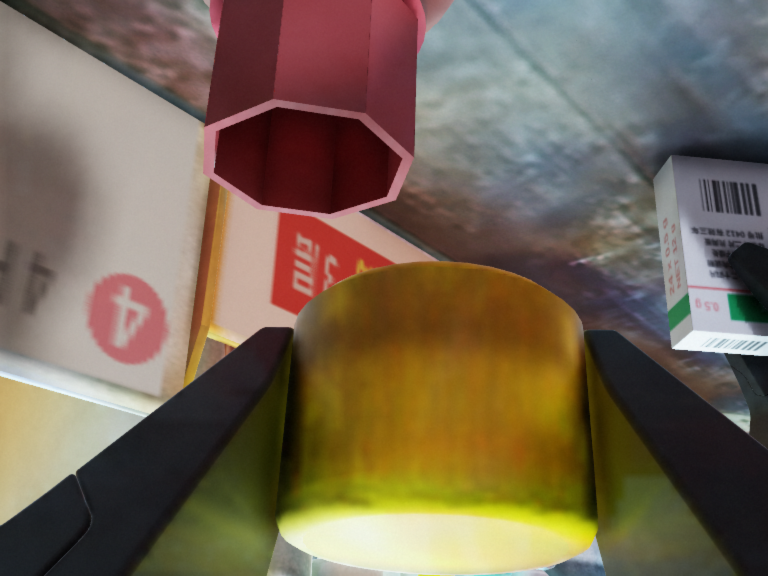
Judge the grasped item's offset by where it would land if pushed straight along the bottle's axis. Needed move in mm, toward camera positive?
-1.4 mm

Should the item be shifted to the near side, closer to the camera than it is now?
No

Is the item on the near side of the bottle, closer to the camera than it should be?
Yes

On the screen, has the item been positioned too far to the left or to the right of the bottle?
It has been positioned too far to the right.

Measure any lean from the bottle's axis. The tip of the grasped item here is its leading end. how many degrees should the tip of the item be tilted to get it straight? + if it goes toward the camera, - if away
+4°

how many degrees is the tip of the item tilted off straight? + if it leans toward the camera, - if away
-4°

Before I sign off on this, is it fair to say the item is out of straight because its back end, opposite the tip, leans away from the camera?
No
